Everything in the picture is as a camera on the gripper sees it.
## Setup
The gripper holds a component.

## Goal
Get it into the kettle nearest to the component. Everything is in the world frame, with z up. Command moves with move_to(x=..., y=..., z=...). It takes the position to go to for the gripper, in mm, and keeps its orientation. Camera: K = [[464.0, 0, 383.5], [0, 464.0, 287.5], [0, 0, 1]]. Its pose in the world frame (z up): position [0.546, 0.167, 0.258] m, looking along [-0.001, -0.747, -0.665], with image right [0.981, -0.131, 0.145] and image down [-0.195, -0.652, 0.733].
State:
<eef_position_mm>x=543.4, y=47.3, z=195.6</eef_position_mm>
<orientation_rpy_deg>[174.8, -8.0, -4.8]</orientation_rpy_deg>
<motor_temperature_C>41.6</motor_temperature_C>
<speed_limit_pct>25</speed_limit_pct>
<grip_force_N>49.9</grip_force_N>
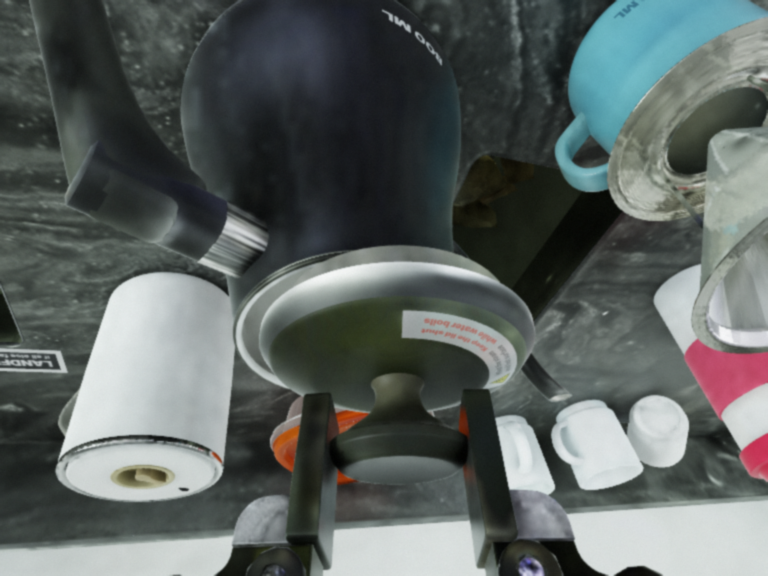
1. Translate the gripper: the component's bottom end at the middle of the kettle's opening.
move_to(x=526.5, y=29.3, z=187.6)
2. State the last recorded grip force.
49.9 N
